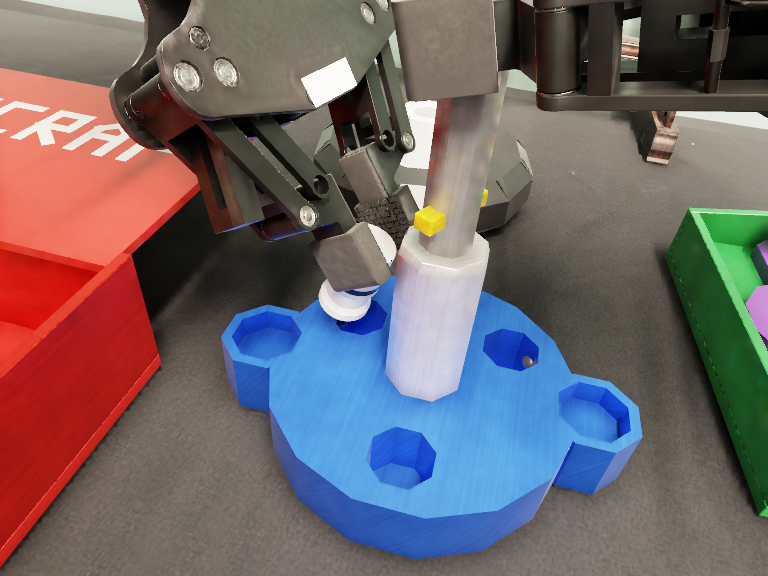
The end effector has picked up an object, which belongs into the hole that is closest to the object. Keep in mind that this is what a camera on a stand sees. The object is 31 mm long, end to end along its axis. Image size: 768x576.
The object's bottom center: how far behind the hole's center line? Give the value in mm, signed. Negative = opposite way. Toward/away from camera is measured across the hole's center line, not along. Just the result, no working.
0.9

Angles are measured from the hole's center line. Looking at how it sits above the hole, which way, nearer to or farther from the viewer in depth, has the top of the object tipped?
Toward the viewer

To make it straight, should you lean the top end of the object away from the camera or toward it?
away
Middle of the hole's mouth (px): (359, 315)
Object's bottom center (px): (342, 302)
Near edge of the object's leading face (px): (340, 322)
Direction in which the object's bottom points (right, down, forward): [-0.32, 0.62, 0.72]
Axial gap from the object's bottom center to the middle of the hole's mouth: 4.9 mm
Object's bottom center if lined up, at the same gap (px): (360, 305)
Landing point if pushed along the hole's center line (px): (342, 312)
